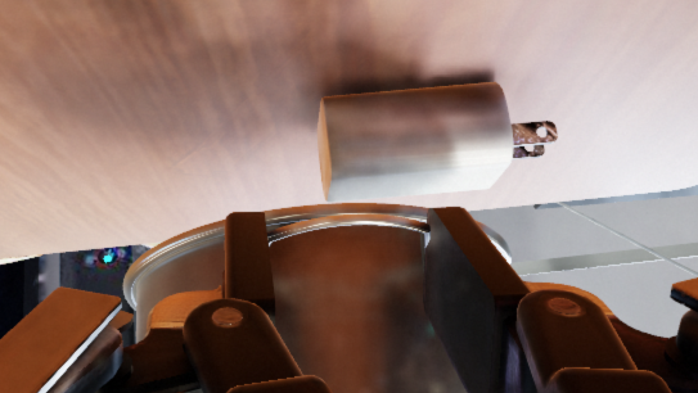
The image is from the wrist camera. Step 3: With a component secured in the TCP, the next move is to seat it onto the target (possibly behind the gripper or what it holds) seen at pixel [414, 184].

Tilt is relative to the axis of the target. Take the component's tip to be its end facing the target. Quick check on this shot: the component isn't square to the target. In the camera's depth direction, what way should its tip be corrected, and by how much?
Toward the camera, 9°
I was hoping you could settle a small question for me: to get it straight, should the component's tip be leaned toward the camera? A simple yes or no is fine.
Yes
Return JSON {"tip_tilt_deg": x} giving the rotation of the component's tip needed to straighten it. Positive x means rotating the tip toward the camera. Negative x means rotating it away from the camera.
{"tip_tilt_deg": 9}
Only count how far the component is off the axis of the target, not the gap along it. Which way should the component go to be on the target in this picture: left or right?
right
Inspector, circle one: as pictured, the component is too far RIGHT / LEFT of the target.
Left
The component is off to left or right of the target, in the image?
Left
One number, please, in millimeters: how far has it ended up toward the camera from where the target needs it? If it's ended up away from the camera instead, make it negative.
+14 mm
